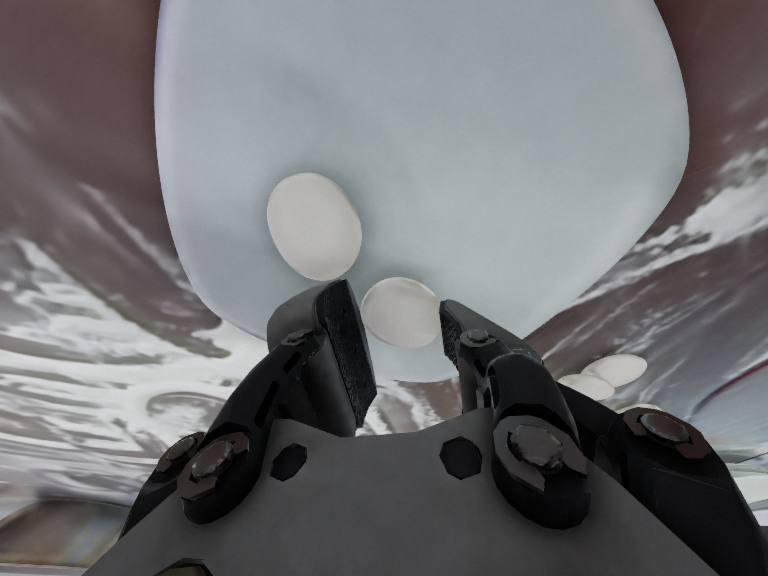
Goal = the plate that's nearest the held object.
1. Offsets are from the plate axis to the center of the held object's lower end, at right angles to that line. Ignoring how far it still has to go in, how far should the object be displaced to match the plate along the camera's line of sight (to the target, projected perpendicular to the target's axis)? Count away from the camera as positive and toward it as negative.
-28 mm
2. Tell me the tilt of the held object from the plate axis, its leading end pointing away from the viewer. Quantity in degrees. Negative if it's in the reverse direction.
+2
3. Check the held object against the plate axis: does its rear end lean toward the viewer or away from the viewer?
toward
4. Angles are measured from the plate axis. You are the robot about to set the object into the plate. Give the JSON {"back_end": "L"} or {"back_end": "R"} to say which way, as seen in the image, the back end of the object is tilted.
{"back_end": "L"}
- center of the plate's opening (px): [399, 255]
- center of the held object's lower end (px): [402, 312]
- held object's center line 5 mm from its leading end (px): [402, 319]
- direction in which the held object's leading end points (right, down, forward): [0.10, -0.56, 0.82]
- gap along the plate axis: 7 mm
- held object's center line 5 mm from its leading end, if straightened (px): [403, 319]
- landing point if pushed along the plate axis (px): [402, 303]
